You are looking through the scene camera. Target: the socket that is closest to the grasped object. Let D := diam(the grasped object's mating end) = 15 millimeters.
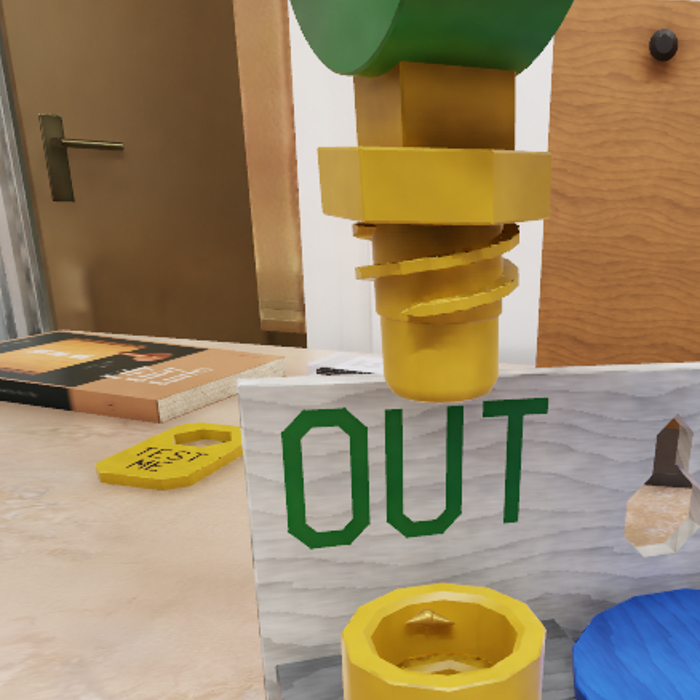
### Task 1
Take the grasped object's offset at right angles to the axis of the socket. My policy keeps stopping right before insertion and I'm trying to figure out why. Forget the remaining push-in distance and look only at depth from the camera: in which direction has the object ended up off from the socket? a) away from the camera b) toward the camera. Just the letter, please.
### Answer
a
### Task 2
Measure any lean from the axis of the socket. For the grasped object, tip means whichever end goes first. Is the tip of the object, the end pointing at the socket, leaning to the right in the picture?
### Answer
Yes
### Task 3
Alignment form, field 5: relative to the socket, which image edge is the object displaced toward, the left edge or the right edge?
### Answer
Left edge
